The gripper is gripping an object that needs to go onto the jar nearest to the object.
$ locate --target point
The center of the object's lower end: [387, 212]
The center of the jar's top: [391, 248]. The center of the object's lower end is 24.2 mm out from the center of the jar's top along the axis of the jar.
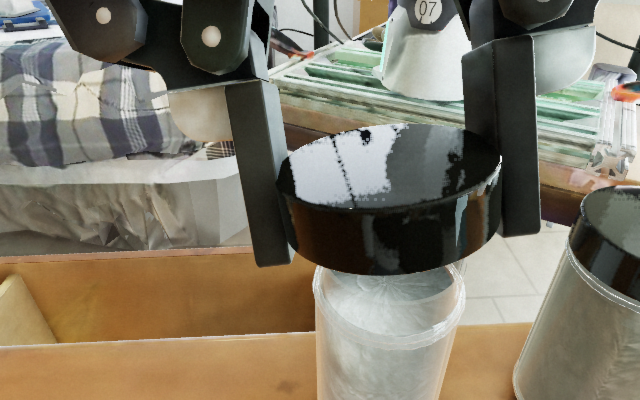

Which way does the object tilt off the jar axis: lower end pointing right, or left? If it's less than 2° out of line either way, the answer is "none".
right
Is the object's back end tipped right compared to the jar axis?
no
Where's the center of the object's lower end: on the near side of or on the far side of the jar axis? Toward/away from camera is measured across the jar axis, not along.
near side
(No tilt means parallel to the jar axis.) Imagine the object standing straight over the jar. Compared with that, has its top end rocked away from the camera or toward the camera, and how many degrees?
Away from the camera, 7 degrees.
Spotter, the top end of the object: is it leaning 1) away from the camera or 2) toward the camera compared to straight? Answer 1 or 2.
1
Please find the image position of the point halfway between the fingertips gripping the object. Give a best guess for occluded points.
[390, 246]
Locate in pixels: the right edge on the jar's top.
[467, 258]
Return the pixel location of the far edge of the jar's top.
[395, 206]
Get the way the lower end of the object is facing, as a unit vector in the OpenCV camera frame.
[0.15, 0.89, 0.44]
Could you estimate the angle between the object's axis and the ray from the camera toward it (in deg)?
61°
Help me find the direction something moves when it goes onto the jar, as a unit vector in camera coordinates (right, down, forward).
[0.01, 0.82, 0.57]
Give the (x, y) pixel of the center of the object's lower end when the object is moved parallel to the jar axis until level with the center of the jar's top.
[379, 292]
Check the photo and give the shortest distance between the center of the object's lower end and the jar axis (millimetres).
17 mm
